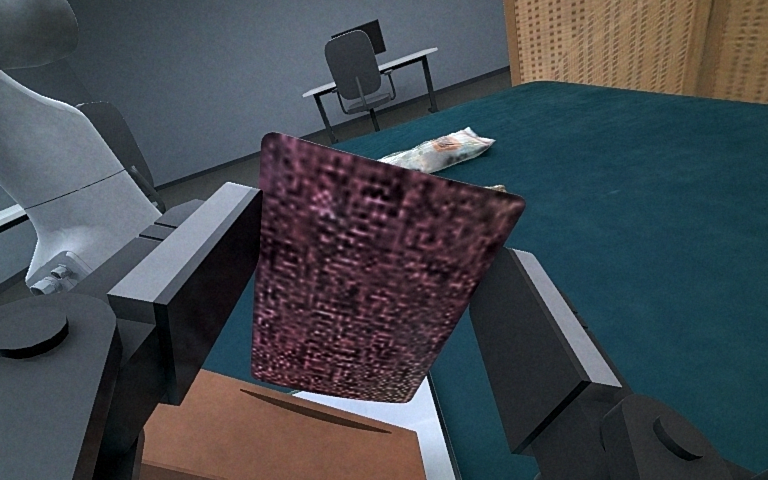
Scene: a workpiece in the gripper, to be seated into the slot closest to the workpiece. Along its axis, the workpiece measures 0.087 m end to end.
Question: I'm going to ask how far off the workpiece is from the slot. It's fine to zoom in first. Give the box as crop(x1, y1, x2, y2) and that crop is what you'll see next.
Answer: crop(80, 70, 490, 480)
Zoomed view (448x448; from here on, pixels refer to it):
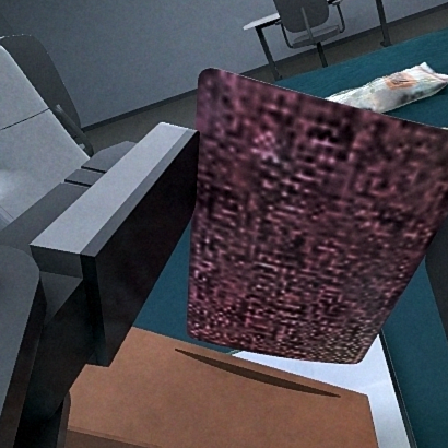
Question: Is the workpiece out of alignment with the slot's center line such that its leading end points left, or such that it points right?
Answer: right
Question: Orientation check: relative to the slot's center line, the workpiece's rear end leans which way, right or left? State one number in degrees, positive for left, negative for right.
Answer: 5
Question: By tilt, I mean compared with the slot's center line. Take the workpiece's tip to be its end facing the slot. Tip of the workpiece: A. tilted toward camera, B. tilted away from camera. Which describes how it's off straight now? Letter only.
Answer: B
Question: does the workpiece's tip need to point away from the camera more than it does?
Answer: no
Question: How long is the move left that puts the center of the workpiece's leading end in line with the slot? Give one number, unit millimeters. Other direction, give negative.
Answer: 1
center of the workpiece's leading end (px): (275, 353)
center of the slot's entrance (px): (261, 377)
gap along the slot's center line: 11 mm
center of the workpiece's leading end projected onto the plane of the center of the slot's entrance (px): (263, 377)
